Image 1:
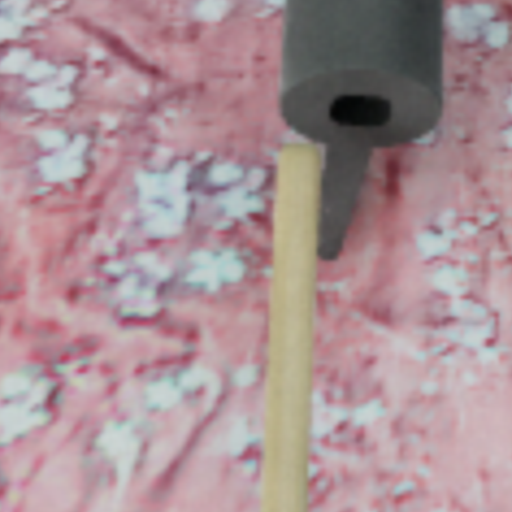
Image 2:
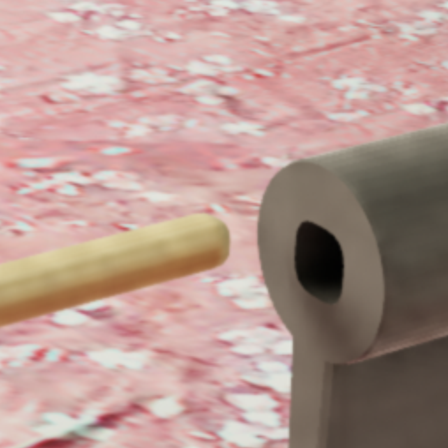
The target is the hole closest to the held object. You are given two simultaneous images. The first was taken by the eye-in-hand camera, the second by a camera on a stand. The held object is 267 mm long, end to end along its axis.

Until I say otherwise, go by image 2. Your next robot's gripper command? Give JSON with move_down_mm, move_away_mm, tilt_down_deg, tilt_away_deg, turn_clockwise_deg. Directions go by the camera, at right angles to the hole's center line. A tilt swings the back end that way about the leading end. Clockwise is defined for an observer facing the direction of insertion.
{"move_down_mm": 6.5, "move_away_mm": -7.6, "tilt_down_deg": 0, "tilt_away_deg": 0, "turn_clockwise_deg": 0}
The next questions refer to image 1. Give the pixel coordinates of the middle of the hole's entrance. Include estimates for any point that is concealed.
[360, 111]
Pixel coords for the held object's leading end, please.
[299, 146]
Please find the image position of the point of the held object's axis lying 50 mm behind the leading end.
[286, 441]
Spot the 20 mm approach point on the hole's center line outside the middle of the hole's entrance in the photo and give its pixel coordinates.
[357, 219]
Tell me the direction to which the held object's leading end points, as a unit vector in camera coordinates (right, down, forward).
[0.02, -0.98, 0.21]
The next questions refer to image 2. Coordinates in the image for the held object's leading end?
[222, 236]
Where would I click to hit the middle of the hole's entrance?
[318, 262]
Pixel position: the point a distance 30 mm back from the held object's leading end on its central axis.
[27, 288]
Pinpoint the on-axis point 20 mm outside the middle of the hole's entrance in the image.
[193, 296]
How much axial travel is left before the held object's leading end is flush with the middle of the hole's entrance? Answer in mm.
8.4 mm
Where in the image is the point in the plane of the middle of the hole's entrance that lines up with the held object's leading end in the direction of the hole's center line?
[274, 223]
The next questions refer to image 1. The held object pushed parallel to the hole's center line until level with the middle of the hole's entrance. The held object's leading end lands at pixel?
[302, 101]
